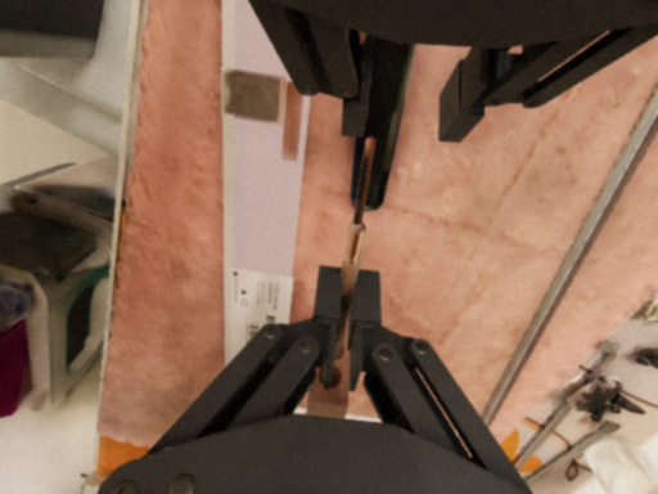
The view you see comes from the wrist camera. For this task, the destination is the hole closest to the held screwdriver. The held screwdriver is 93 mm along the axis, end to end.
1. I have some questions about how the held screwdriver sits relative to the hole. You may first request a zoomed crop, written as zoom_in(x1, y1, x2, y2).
zoom_in(280, 280, 420, 420)
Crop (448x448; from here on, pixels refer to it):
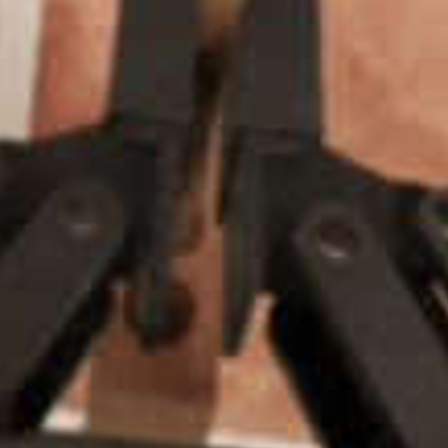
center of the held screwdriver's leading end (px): (176, 229)
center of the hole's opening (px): (159, 308)
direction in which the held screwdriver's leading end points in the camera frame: [-0.08, 0.72, 0.69]
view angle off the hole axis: 26 deg
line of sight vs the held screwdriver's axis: 30 deg
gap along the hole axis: 28.9 mm
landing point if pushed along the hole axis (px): (158, 329)
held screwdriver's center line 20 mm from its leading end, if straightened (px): (192, 141)
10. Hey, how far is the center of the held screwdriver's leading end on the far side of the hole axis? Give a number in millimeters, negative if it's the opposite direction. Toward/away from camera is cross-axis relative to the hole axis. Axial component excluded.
-3.2
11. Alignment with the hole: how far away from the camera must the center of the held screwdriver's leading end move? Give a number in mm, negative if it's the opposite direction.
3.2
